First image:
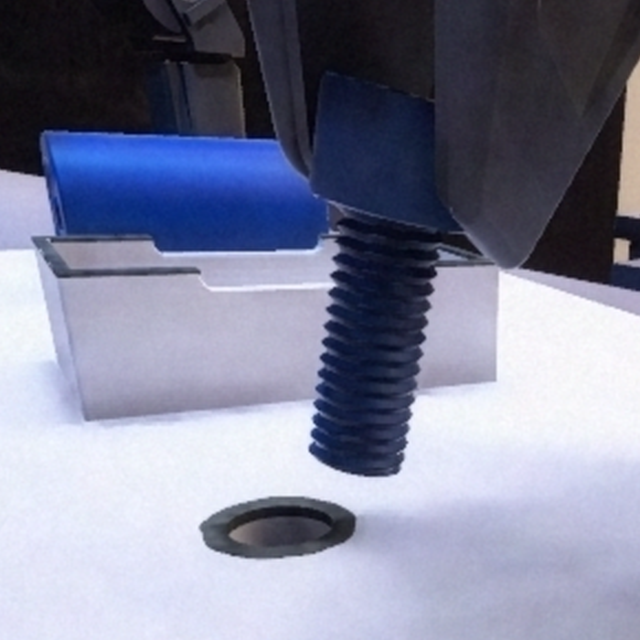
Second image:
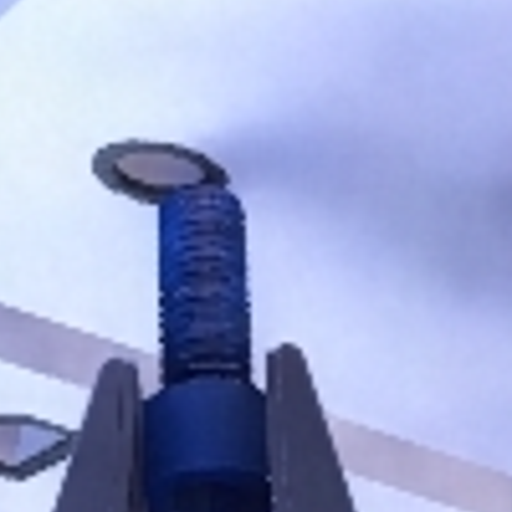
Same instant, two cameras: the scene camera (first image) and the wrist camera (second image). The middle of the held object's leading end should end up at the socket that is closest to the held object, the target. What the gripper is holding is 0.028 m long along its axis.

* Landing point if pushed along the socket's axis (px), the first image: (359, 520)
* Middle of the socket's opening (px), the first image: (280, 525)
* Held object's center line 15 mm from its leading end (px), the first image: (383, 280)
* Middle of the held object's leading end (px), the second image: (201, 209)
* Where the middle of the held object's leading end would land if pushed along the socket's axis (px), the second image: (208, 156)

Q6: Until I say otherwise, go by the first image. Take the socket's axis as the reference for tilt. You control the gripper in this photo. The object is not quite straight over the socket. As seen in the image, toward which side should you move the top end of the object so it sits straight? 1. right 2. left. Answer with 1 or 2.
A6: 2

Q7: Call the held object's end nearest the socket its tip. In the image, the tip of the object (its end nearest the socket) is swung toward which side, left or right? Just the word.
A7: left
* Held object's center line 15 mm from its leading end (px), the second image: (206, 358)
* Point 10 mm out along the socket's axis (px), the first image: (268, 411)
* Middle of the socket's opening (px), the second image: (159, 174)
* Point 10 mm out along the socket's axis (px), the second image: (144, 272)
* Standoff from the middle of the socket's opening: 5.5 mm

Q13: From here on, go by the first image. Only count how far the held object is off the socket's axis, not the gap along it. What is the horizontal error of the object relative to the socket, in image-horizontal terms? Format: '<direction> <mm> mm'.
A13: right 6.7 mm

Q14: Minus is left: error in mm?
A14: 6.7 mm
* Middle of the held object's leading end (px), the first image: (355, 460)

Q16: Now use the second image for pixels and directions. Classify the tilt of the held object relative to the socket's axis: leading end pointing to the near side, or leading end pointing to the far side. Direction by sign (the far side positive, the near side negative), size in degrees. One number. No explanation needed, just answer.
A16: 7
